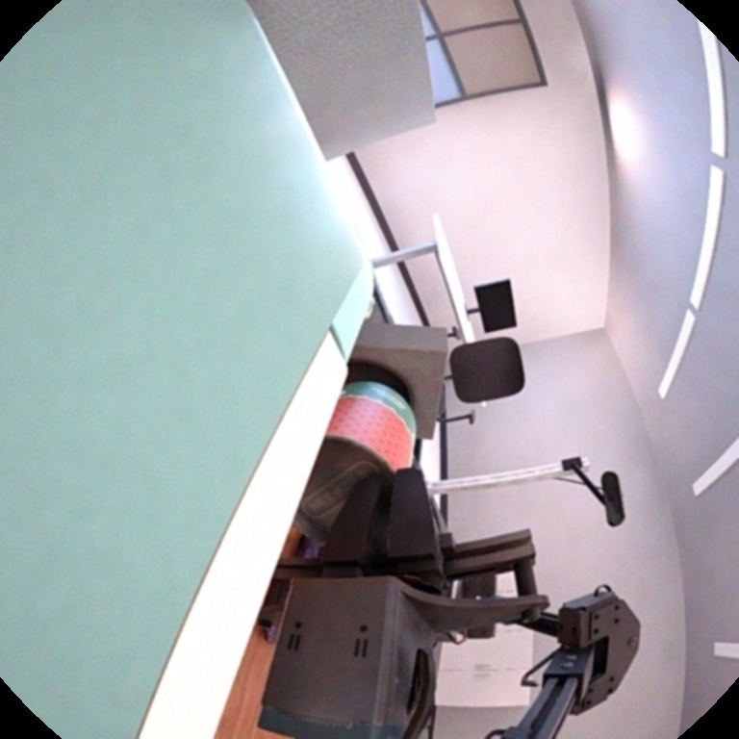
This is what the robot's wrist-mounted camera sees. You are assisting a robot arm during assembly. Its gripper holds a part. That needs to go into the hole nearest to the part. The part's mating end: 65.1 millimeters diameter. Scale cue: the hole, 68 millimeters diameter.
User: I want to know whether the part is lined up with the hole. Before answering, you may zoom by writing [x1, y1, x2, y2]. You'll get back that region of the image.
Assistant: [240, 320, 530, 610]
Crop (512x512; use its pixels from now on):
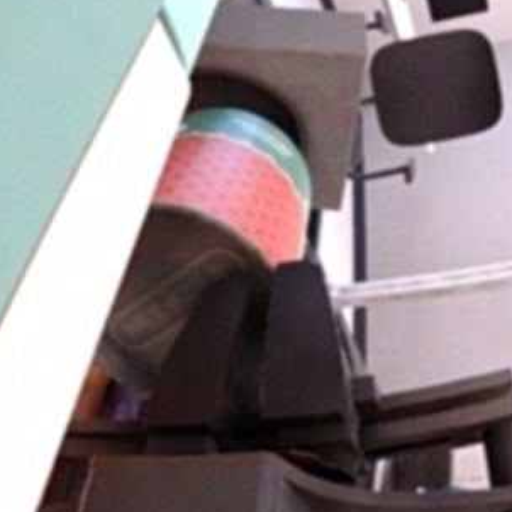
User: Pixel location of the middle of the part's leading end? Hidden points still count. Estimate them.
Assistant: [225, 189]
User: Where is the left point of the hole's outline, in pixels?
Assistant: [137, 118]
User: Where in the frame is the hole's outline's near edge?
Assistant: [228, 75]
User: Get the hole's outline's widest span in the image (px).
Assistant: 165
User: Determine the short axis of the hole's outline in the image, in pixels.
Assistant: 109
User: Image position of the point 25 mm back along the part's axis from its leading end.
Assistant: [211, 218]
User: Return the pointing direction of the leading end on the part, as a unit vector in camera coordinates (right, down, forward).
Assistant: [0.19, -0.24, 0.95]
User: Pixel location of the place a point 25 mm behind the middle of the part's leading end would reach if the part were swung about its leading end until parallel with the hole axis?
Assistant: [214, 244]
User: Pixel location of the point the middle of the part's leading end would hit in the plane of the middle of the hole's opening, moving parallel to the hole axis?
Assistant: [234, 138]
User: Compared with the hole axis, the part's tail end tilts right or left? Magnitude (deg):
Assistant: 7 deg left
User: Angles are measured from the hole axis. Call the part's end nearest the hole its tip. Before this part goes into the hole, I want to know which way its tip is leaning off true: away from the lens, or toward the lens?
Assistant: Away from the lens
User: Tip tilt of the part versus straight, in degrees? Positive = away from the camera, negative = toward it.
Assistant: +28°
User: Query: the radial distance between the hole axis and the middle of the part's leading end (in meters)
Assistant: 0.0072
